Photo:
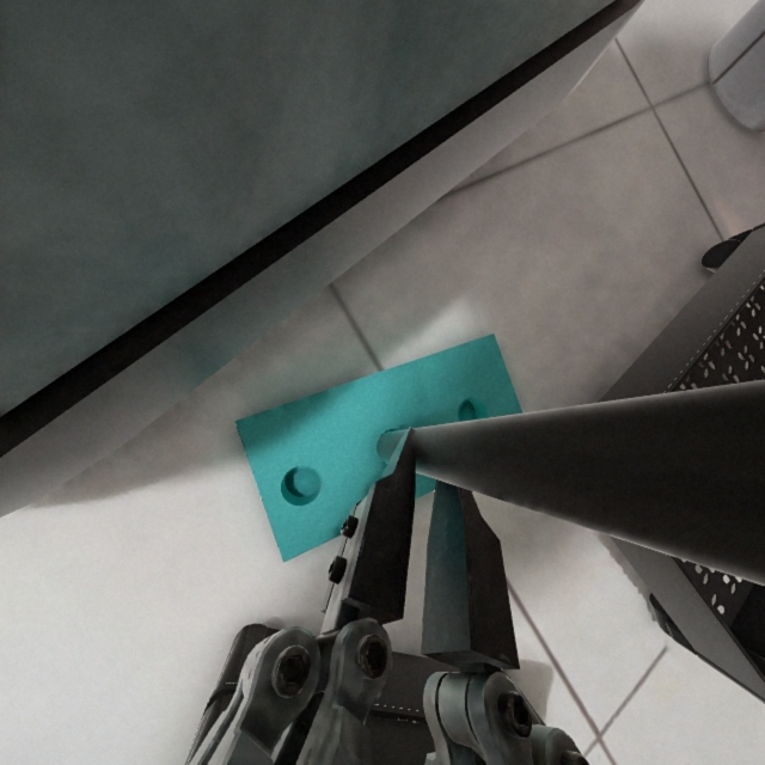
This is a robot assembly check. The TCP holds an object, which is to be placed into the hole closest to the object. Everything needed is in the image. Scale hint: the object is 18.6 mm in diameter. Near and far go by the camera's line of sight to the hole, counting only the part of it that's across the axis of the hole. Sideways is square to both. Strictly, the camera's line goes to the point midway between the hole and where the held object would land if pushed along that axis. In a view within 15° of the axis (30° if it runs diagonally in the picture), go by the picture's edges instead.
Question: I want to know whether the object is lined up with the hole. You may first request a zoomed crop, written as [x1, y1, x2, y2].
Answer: [320, 390, 440, 510]
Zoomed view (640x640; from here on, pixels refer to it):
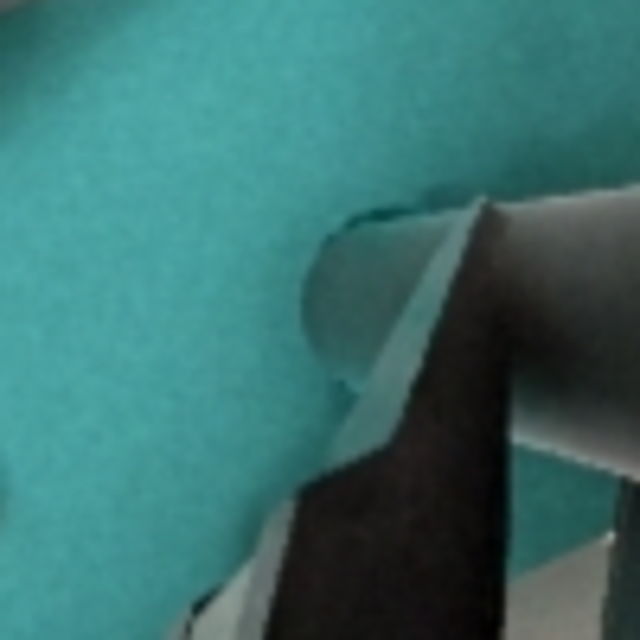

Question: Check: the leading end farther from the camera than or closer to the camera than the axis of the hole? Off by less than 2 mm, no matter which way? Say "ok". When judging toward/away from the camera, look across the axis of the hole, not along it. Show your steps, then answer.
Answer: Leading end at (381, 306), hole at (395, 302)
Gap along the axis ≈ 5.3 mm
Pushed straight in, it lands at (370, 299)
Its miss has a component of 23.8 px closer to the camera
Scale that way ≈ 8.32 px/mm
Offset = 23.8 / 8.32 = 2.9 mm
Answer: closer

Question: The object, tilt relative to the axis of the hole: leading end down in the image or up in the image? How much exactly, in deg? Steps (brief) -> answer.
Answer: Leading end at (381, 306)
50 mm back along its center line: (551, 320)
If it were straight, that would be at (541, 407)
The difference has a component of 78.7 px up in the image
At about 13.04 px/mm, that's 78.7 / 13.04 = 6.0 mm
Its back end leans asin(6.0 / 50) = 7° that way, so its leading end points down in the image
Answer: down, 7°

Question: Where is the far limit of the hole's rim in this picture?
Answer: (474, 350)

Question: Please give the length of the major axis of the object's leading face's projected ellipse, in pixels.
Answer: 171 px

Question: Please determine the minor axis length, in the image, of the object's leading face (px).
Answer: 161 px

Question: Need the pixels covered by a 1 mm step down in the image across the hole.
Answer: 8.7

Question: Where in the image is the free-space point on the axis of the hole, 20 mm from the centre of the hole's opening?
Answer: (446, 332)

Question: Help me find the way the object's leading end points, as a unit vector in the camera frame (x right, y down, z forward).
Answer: [-0.23, 0.22, 0.95]

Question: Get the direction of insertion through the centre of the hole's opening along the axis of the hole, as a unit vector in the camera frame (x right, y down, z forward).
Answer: [-0.21, 0.09, 0.97]
